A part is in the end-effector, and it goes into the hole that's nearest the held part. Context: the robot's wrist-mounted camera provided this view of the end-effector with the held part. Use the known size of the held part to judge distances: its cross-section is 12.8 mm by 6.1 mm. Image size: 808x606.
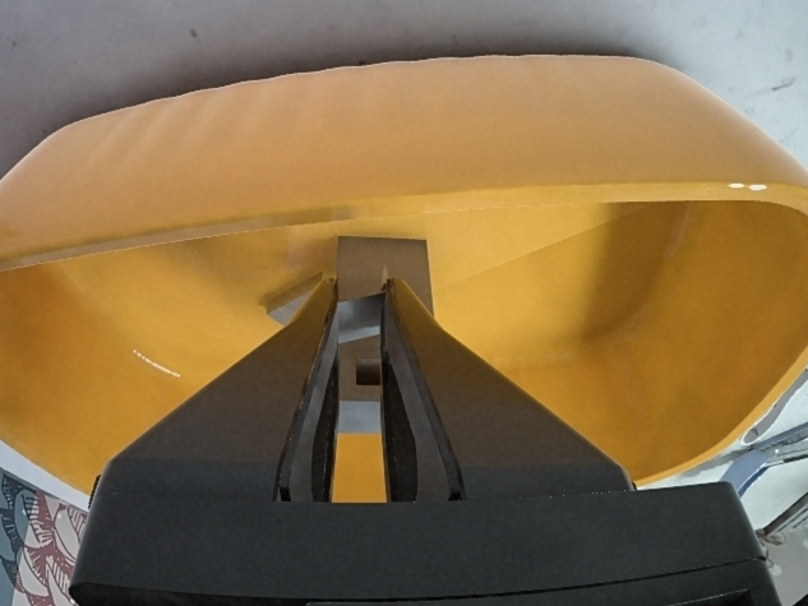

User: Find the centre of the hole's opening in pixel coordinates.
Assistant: [384, 372]
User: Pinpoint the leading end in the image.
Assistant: [357, 327]
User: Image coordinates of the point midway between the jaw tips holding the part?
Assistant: [361, 308]
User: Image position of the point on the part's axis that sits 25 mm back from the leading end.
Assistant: [360, 286]
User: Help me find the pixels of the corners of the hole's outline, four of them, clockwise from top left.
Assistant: [355, 358], [411, 359], [412, 386], [356, 385]
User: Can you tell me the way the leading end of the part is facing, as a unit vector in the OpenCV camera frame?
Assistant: [-0.09, 0.32, 0.94]
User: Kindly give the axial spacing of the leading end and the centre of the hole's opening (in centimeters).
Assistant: 1.39 cm
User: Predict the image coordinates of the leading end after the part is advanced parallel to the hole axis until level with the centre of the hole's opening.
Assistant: [355, 356]
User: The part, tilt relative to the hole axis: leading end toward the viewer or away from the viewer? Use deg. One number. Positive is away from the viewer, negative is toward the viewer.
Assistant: 15
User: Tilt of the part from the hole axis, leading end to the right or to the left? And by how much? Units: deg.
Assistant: 0 deg
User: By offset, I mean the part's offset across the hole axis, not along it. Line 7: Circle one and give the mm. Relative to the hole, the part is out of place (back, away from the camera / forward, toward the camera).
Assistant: Back, away from the camera, 3.5 mm
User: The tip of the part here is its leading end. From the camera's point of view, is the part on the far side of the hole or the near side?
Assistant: The far side
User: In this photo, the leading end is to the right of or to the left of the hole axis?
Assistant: Left
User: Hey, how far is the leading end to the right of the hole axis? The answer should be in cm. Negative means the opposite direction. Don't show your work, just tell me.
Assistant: -0.83
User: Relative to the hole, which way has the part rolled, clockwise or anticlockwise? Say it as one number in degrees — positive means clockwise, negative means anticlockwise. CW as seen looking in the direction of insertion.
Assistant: -15
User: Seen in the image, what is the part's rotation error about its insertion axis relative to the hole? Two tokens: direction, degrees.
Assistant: anticlockwise 15
